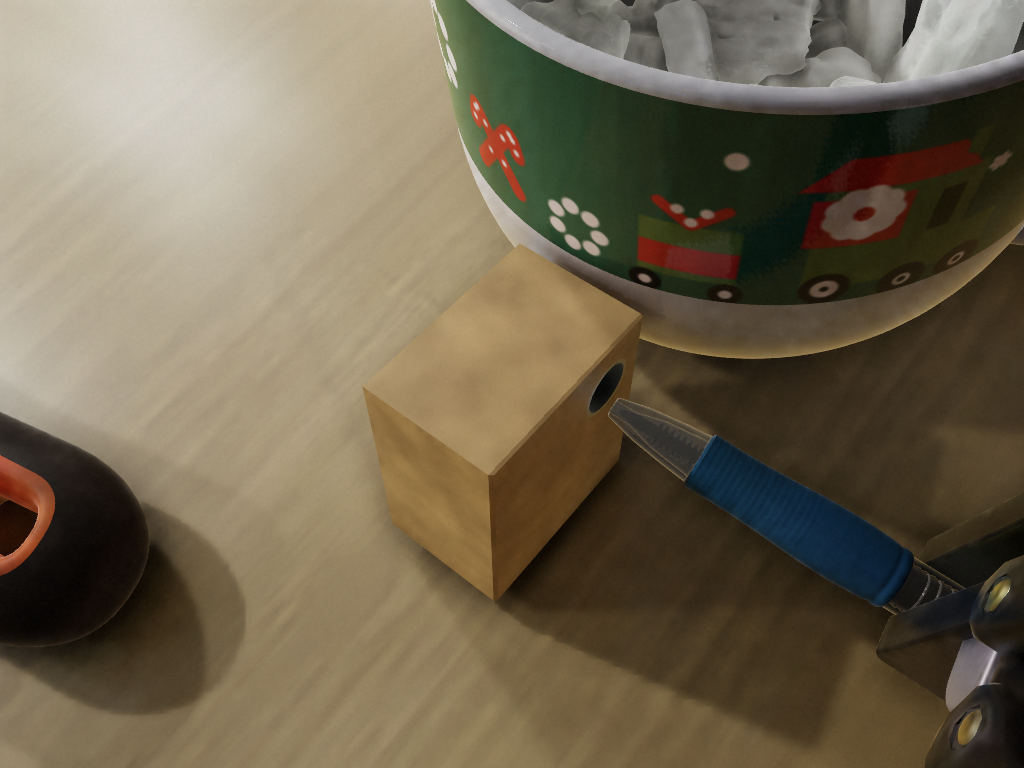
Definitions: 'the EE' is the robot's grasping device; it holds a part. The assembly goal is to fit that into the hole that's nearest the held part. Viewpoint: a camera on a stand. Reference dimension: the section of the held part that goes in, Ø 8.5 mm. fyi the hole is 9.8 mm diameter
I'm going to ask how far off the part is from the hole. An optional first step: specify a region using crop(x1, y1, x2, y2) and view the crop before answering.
crop(570, 340, 790, 560)
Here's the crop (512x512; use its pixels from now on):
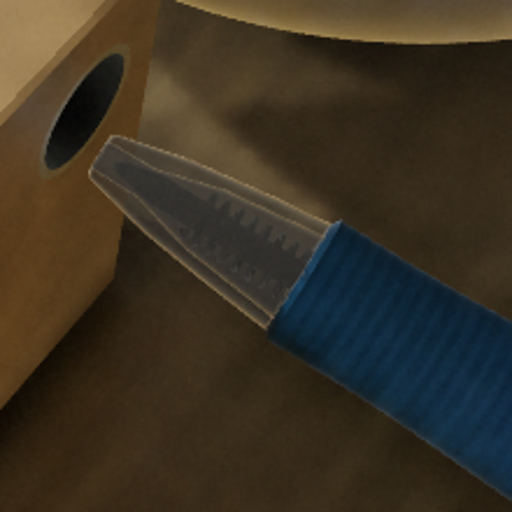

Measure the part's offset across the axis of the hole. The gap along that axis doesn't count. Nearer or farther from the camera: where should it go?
nearer

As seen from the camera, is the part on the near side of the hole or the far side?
far

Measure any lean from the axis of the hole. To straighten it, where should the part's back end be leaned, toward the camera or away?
It should be leaned toward the camera.

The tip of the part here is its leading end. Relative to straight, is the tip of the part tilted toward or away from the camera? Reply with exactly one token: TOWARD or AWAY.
TOWARD

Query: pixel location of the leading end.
(99,154)

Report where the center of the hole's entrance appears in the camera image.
(84,111)

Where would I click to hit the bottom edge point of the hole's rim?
(48,169)

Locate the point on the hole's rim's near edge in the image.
(68,100)

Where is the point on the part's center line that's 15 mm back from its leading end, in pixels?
(275,264)

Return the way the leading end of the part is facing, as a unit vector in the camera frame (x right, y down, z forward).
[-0.83, -0.53, 0.17]

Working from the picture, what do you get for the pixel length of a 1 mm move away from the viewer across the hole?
4.0

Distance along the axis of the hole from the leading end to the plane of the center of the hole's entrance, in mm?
1.7 mm

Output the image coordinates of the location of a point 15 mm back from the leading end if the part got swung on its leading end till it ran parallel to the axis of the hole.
(272,263)

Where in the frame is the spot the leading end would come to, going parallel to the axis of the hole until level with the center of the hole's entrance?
(81,142)
